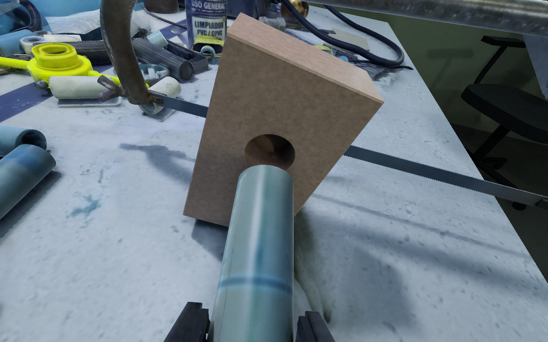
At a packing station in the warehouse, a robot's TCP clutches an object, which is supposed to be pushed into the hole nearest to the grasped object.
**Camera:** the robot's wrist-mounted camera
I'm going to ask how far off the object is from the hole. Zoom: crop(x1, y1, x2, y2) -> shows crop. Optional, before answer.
crop(180, 32, 490, 342)
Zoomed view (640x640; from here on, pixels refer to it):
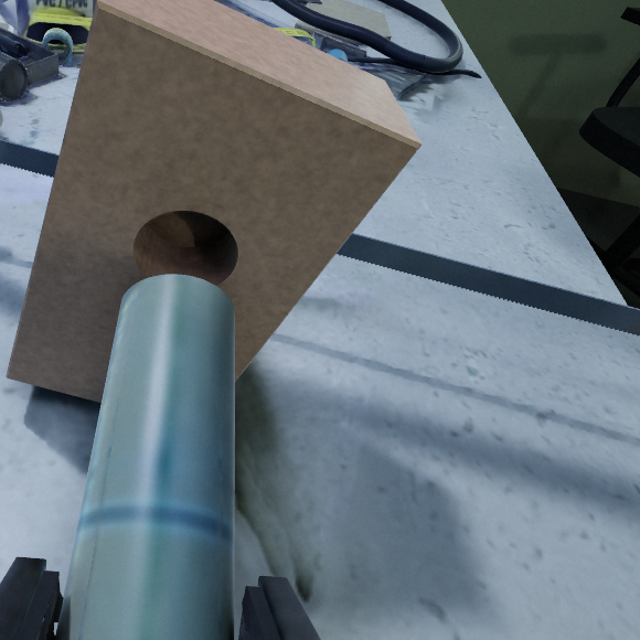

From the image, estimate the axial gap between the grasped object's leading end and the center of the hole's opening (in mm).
19 mm

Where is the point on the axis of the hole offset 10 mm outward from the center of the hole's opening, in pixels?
(182, 282)

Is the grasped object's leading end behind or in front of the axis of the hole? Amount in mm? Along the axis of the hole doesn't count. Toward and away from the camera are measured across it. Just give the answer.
0 mm

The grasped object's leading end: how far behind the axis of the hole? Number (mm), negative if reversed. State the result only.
0

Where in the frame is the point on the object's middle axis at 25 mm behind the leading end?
(167, 419)

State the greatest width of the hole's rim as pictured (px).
105 px

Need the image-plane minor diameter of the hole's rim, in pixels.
81 px

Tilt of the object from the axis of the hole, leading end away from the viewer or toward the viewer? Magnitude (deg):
toward, 5.2°

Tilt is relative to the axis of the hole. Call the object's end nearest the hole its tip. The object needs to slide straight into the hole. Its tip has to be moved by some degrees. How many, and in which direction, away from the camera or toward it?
5.2 degrees, away from the camera.

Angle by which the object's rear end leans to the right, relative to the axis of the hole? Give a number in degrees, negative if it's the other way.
0.0

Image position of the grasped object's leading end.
(177, 311)

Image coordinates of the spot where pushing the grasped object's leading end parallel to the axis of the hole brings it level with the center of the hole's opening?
(183, 253)

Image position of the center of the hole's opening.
(185, 254)

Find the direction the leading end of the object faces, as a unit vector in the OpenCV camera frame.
[0.06, -0.75, 0.66]
